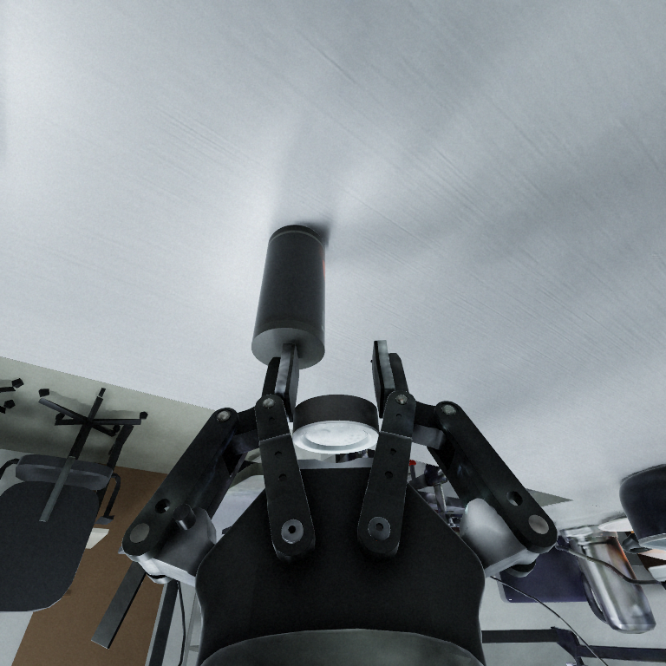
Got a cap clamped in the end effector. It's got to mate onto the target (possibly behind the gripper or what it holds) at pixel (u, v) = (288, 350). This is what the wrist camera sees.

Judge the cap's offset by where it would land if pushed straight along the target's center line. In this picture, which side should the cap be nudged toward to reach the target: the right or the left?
It should be nudged toward the left.

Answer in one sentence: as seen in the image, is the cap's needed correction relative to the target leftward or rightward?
Its needed correction is leftward.

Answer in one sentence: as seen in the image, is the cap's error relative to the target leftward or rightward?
Its error is rightward.
